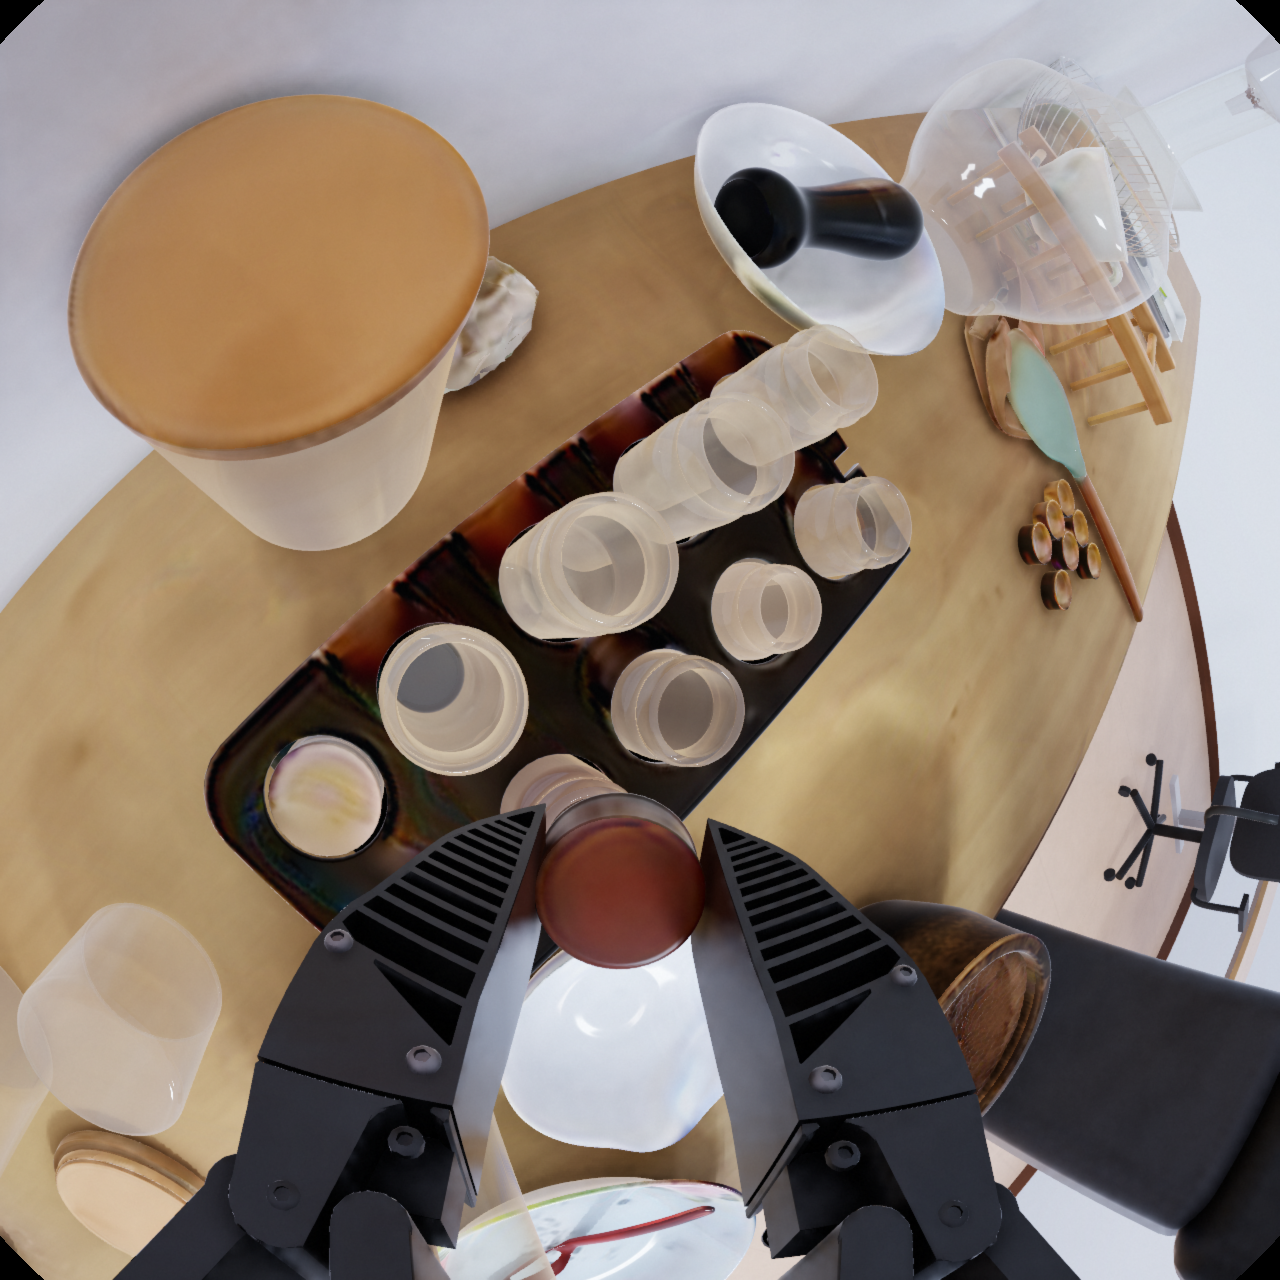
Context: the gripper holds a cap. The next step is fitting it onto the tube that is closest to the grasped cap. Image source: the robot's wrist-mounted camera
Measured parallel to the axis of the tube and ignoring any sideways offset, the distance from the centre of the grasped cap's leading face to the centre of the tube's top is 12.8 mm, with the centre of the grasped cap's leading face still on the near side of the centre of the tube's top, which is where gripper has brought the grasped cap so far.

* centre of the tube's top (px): (595, 846)
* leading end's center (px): (617, 867)
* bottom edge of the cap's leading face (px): (618, 937)
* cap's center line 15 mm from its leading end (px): (620, 898)
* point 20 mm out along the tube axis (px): (630, 878)
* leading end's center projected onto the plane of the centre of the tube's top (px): (596, 847)
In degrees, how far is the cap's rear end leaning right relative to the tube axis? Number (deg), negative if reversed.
-19.3
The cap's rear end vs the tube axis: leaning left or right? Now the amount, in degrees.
left, 19.3 degrees
